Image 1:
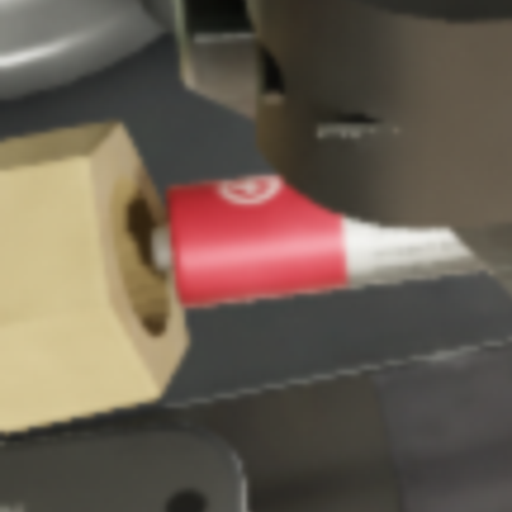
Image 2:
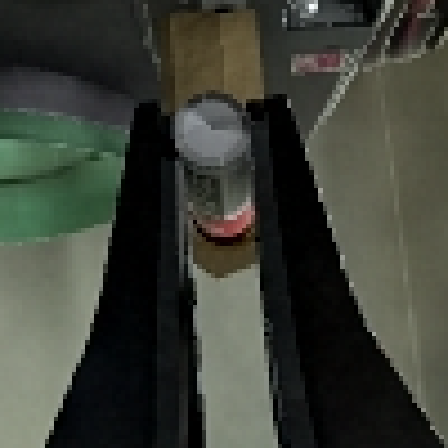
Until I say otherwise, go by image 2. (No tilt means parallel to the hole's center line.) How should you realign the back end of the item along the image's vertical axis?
Tilt it down
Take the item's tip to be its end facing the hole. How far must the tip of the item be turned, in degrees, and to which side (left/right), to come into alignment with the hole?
3 degrees, left
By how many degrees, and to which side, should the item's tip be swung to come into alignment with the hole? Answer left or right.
3 degrees, left
